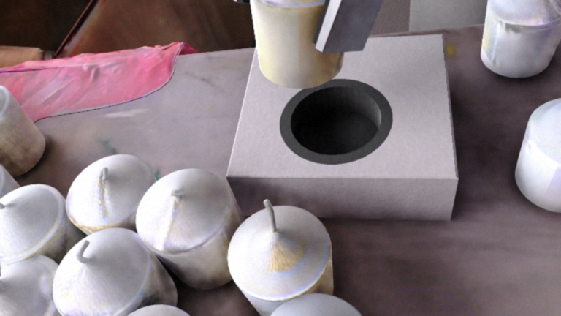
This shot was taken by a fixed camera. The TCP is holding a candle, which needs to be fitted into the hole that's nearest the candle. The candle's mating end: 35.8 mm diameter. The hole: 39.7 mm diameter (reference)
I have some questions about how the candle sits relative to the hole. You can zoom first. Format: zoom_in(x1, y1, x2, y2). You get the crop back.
zoom_in(180, 0, 470, 290)
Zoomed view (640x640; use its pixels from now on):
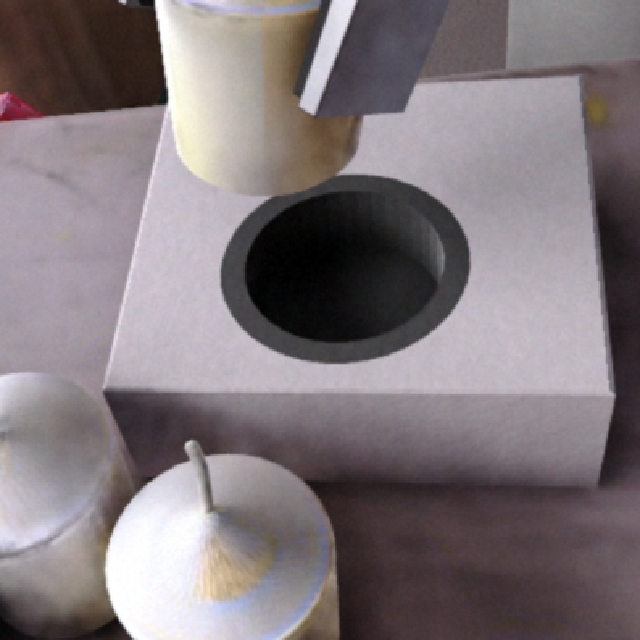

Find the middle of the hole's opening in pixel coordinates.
[342, 262]

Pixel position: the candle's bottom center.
[267, 144]

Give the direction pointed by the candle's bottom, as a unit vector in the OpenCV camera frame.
[0.05, 0.68, 0.73]

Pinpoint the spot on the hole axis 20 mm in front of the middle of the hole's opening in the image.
[334, 191]

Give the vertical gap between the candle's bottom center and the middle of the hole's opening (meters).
0.0266

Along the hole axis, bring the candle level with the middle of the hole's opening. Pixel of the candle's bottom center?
[285, 240]

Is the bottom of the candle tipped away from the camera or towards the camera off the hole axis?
Towards

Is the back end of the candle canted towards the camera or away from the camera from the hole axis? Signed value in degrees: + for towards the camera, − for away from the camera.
-5

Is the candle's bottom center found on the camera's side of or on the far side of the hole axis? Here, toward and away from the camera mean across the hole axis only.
Far side

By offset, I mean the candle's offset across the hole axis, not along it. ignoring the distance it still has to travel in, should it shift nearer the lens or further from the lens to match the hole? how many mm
nearer the lens, 8.6 mm

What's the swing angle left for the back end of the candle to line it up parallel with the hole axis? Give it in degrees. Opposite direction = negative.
7

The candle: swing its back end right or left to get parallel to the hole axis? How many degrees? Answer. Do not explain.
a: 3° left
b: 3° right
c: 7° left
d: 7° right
c

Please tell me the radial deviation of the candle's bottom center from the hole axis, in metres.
0.0138
